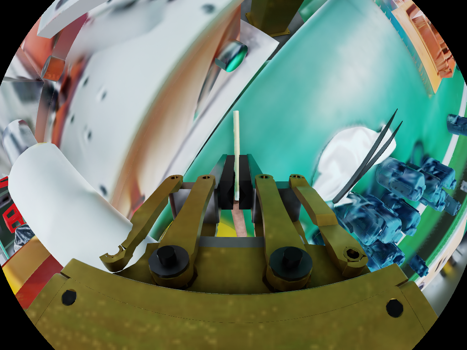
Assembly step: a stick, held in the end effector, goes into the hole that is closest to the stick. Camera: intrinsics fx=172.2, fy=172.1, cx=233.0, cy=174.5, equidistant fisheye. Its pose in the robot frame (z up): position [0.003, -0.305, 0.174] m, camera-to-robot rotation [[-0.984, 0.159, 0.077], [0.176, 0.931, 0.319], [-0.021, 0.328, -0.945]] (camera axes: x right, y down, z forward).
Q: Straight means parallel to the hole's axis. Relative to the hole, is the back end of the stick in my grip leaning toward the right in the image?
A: Yes
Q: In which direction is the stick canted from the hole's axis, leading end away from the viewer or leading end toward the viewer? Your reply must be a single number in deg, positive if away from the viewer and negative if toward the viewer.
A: -6
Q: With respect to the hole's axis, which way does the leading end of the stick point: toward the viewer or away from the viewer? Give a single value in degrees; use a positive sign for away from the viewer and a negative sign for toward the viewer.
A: -6
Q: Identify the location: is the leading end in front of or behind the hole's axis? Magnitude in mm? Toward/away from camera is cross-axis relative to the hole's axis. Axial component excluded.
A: Can't tell exactly from this view: somewhere between 0.0 mm and 10.0 mm behind. I'd look again from closer, or from another side.
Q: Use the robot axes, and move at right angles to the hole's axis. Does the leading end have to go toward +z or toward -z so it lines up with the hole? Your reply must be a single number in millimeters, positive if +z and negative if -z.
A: +1.9
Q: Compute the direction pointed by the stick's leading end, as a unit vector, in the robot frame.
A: [0.15, 0.98, 0.13]
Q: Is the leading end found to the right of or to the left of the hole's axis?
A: right
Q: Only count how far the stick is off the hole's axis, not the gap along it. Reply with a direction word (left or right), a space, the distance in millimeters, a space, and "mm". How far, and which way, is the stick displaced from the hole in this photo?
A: right 2.8 mm
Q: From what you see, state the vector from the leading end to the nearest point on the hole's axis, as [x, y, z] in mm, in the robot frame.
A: [2.6, 0.0, 1.9]
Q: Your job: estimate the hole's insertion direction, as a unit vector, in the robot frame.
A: [0.00, 1.00, 0.00]
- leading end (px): [237, 199]
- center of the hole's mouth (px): [235, 201]
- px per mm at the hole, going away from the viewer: 0.4
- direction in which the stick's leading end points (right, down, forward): [0.02, 0.98, 0.21]
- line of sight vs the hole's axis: 63 deg
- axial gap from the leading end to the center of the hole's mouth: 0.7 mm
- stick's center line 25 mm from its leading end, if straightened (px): [233, 177]
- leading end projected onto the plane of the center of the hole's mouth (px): [237, 200]
